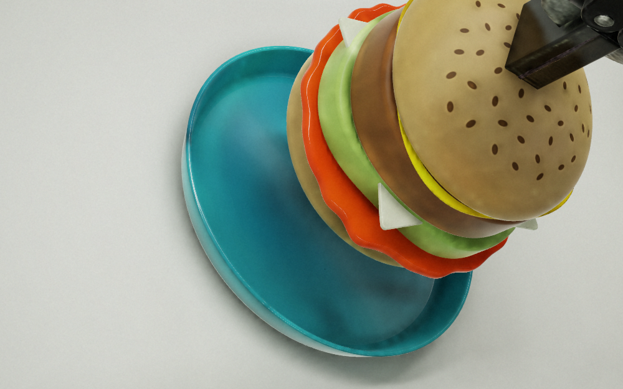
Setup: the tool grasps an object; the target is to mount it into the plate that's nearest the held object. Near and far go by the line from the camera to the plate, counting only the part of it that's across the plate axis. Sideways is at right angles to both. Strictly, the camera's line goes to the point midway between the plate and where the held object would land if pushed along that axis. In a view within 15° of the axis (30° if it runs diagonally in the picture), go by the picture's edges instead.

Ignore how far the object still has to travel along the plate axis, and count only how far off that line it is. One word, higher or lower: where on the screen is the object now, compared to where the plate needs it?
higher

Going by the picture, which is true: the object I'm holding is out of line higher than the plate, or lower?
higher

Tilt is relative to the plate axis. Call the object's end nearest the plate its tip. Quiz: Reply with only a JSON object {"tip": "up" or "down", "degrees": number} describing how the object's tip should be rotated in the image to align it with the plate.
{"tip": "down", "degrees": 9}

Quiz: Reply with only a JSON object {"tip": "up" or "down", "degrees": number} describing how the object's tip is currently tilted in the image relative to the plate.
{"tip": "up", "degrees": 9}

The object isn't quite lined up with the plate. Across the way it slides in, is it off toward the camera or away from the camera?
away

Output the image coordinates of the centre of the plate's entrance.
[336, 196]

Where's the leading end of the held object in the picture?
[381, 151]

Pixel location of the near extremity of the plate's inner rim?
[239, 273]

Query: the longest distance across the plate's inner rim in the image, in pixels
337 px

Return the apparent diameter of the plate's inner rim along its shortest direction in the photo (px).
230 px

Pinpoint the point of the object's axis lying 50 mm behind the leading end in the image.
[502, 92]

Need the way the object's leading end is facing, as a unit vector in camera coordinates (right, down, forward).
[-0.62, 0.30, 0.73]

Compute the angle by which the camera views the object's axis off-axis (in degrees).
45 degrees

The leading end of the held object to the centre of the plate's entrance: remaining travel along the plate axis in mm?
14.5 mm

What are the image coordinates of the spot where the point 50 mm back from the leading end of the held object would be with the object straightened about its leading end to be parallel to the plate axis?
[492, 63]

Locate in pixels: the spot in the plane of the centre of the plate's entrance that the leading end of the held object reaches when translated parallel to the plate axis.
[352, 175]
